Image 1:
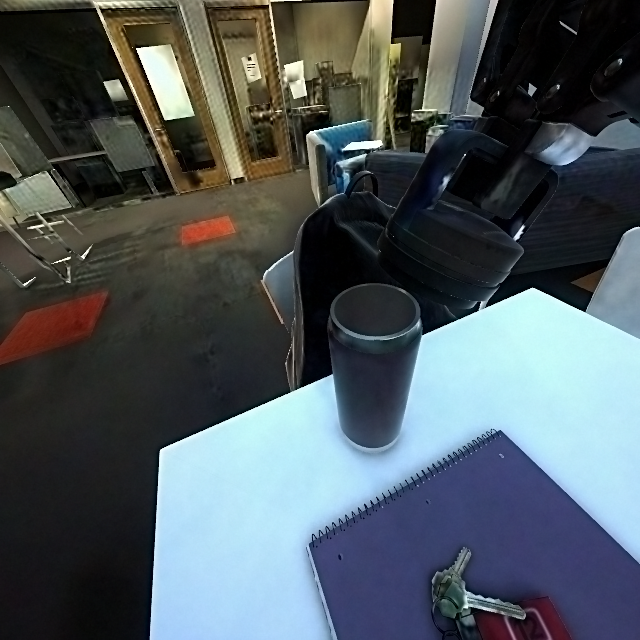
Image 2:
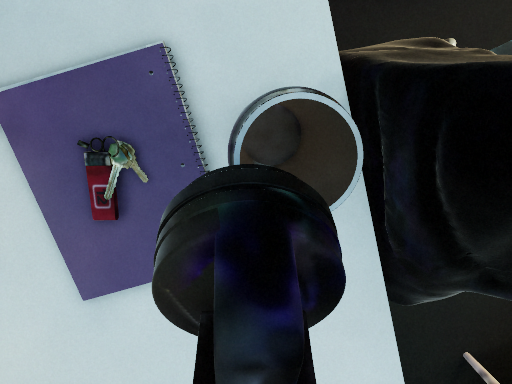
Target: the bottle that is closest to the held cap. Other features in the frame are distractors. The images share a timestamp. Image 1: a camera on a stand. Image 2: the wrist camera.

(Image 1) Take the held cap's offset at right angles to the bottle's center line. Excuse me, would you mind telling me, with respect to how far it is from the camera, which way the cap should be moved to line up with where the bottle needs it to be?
Farther from the camera
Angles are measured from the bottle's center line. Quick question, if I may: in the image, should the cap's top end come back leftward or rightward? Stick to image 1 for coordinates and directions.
It should come back 22.3° leftward.
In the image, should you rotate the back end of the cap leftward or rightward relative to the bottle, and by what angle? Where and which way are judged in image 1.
Leftward, 22.3°
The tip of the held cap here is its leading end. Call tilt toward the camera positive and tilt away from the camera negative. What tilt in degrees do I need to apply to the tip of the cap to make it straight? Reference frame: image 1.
-11.6°
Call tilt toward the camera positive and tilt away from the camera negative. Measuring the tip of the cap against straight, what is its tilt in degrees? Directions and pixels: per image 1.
+11.6°
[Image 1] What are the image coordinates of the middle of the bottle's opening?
[373, 307]
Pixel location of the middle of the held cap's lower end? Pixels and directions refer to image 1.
[424, 276]
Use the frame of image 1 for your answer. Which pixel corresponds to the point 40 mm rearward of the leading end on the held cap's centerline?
[463, 217]
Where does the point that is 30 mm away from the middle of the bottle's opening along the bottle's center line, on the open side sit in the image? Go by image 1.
[375, 278]
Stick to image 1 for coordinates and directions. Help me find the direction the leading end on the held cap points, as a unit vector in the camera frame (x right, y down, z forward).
[-0.31, 0.76, 0.57]
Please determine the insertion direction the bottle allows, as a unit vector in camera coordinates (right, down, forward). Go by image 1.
[0.11, 0.74, 0.66]
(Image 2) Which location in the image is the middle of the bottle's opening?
[299, 160]
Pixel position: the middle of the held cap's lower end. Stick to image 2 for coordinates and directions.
[247, 225]
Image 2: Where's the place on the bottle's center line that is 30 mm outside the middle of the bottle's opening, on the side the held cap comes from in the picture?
[308, 168]
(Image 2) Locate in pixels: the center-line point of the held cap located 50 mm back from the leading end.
[251, 326]
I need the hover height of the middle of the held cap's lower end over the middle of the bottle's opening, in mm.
47 mm
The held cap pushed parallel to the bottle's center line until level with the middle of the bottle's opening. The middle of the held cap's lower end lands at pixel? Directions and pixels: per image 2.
[245, 199]
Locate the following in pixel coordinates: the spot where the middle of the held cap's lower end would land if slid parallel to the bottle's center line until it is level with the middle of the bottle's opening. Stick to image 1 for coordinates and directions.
[415, 327]
